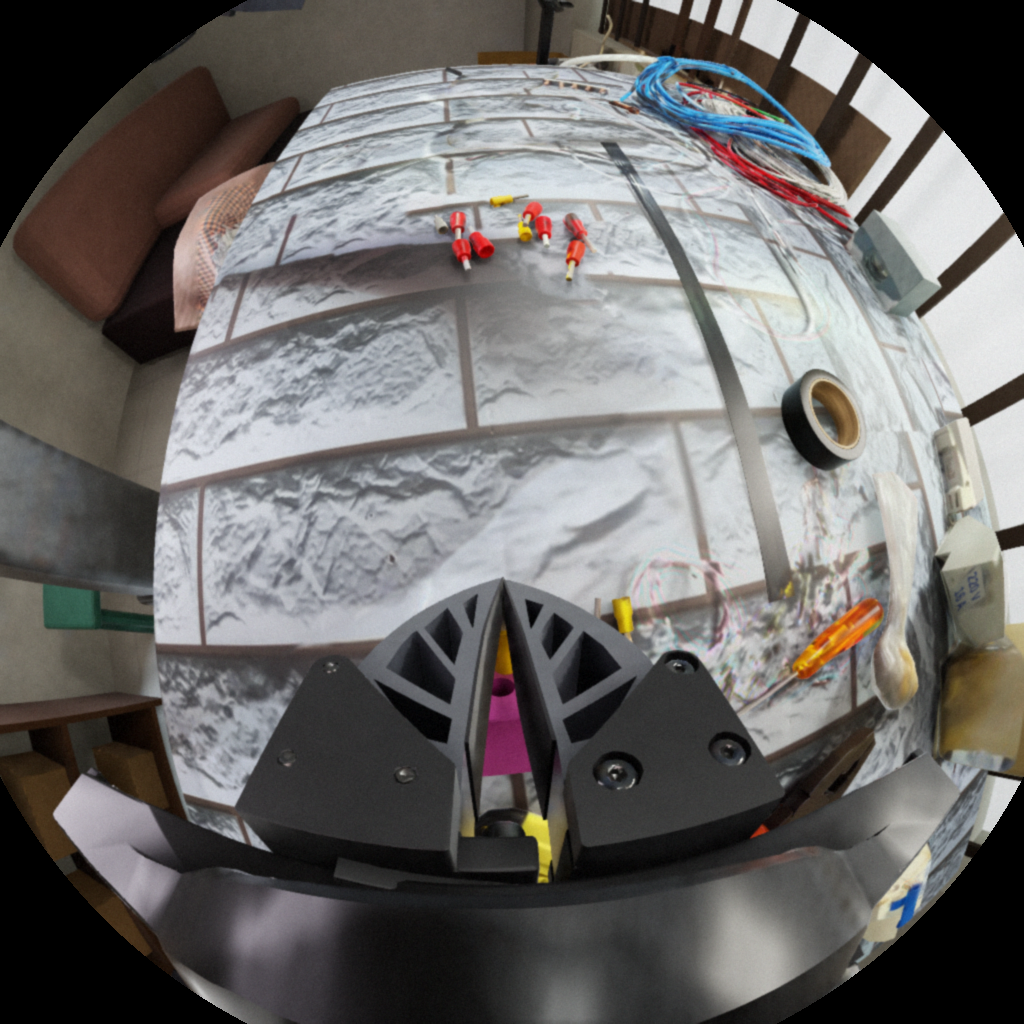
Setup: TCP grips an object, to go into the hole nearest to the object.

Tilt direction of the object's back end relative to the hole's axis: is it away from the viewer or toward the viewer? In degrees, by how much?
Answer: 0°

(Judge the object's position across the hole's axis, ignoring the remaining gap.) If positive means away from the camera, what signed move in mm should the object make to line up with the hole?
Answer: -8.9 mm

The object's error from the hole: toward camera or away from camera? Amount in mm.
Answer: Away from camera, 8.9 mm.

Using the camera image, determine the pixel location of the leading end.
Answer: [505, 667]

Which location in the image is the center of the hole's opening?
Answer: [500, 687]

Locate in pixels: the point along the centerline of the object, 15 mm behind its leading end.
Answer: [503, 630]

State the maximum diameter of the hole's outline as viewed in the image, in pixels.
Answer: 29

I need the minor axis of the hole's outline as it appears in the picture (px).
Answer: 19

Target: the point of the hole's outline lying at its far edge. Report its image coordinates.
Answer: [500, 677]

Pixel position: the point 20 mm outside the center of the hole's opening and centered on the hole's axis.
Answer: [497, 635]

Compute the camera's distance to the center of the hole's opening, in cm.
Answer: 12.8 cm

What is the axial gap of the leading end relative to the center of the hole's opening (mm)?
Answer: 0.8

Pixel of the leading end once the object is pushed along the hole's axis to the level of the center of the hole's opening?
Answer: [505, 669]
